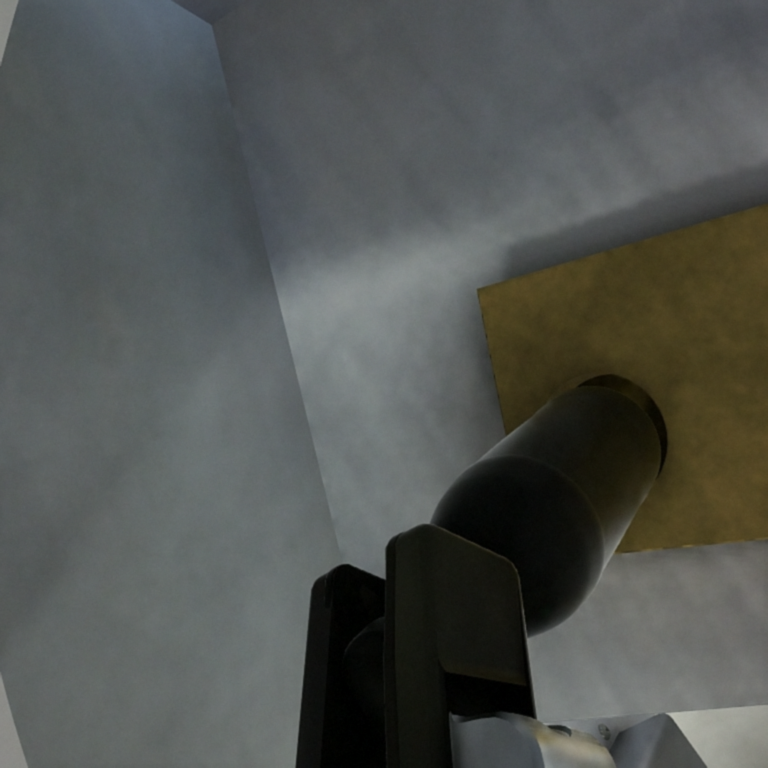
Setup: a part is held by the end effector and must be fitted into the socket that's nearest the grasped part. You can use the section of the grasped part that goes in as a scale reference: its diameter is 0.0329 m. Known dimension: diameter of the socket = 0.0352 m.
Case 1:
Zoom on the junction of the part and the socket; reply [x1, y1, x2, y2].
[430, 330, 690, 590]
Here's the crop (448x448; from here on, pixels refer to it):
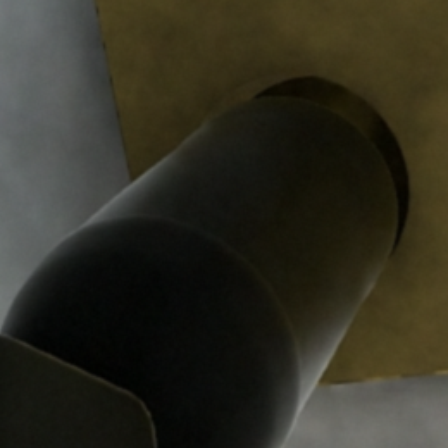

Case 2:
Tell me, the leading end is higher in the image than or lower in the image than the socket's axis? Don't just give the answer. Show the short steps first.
Leading end at x=287, y=199, socket at x=292, y=187
Gap along the axis ≈ 8.9 mm
Pushed straight in, it lands at x=301, y=195
Its miss has a component of 7.5 px down in the image
Scale that way ≈ 6.49 px/mm
Offset = 7.5 / 6.49 = 1.2 mm
Final answer: lower

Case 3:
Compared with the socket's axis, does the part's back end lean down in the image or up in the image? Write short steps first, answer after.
Leading end at x=287, y=199
50 mm back along its center line: x=175, y=331
If it were straight, that would be at x=184, y=229
The difference has a component of 105.0 px down in the image
At about 8.75 px/mm, that's 105.0 / 8.75 = 12.0 mm
Its back end leans asin(12.0 / 50) = 14° that way, so its leading end points up in the image
Final answer: down

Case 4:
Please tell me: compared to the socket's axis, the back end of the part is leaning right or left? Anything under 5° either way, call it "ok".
ok

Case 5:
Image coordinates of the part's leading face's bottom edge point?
x=294, y=301

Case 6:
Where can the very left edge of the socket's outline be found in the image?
x=181, y=183

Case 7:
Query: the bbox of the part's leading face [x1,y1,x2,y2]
[185, 94, 399, 301]

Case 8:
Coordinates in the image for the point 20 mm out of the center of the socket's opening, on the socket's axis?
x=259, y=196

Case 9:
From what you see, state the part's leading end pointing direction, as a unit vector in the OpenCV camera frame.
[0.50, -0.24, 0.83]
